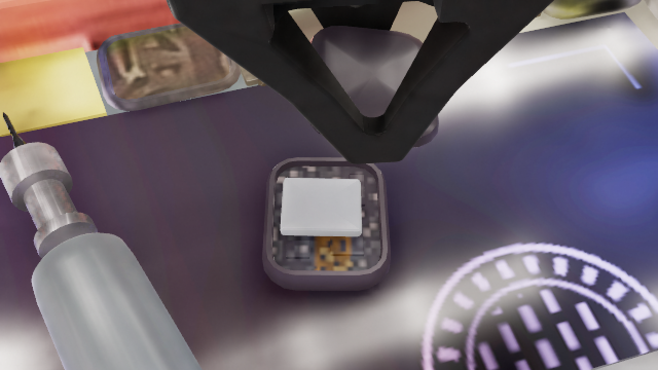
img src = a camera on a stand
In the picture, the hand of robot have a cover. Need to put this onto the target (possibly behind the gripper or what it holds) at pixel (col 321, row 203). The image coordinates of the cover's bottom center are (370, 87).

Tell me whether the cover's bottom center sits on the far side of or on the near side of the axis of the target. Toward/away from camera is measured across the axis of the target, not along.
far side

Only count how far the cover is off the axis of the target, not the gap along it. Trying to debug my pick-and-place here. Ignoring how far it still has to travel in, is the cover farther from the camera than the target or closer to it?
Farther

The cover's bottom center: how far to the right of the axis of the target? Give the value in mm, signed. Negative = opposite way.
+12

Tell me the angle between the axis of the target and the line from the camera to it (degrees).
35.3°

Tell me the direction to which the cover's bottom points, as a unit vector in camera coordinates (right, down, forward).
[-0.13, 0.59, 0.80]

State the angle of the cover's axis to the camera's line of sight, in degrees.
46.0°

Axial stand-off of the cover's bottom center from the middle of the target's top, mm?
34 mm

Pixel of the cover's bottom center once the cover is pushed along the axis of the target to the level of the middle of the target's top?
(363, 163)
